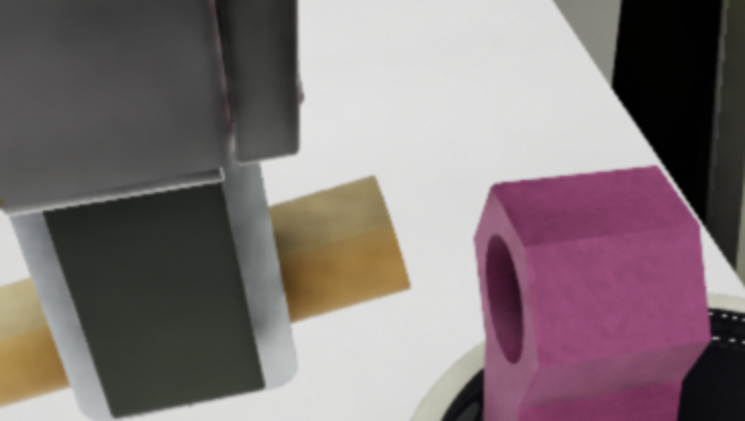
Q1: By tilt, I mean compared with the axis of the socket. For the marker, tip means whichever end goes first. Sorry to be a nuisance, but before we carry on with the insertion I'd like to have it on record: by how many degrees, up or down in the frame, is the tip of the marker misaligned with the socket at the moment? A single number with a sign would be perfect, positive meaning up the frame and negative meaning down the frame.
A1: +10°
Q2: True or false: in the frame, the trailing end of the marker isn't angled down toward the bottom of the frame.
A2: False
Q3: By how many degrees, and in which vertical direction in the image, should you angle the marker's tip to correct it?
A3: 10° down
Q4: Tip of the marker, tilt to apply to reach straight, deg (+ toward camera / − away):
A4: -8°
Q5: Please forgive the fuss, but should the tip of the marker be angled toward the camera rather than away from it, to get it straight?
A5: No
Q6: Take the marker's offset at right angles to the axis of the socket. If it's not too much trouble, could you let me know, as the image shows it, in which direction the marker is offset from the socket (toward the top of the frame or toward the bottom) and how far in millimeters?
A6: Toward the top of the frame, 9.0 mm
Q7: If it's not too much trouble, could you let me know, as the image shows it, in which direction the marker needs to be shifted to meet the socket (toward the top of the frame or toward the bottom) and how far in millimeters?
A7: Toward the bottom of the frame, 9.0 mm
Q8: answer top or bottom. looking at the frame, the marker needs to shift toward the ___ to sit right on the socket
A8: bottom
